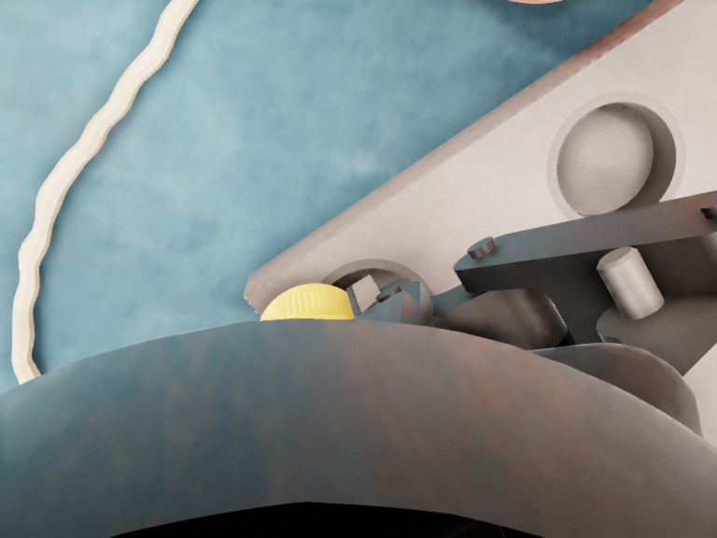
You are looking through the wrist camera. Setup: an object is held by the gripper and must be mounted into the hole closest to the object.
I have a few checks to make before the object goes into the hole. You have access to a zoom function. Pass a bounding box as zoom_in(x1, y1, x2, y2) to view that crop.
zoom_in(120, 130, 460, 470)
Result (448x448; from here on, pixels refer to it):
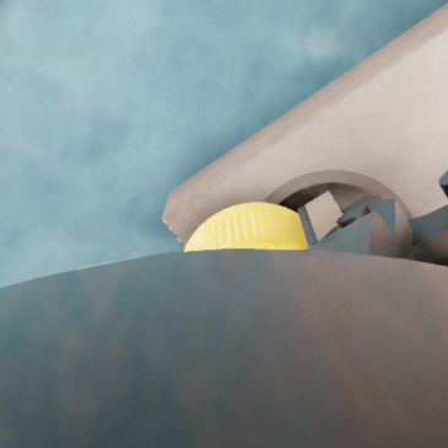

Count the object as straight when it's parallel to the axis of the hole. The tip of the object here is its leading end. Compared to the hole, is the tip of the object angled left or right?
Left.

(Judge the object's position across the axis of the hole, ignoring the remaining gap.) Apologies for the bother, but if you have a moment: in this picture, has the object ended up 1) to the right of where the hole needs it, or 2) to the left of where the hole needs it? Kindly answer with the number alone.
2

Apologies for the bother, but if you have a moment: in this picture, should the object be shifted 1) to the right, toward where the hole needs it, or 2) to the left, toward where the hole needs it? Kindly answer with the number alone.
1

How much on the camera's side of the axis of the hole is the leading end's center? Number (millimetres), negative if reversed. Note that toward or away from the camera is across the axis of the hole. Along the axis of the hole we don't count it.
-1

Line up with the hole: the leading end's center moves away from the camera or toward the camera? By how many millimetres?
toward, 1 mm
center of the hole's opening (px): [331, 256]
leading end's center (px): [256, 275]
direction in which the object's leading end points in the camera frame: [-0.12, -0.26, 0.96]
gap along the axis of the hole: 4 mm
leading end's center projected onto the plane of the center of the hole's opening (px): [256, 267]
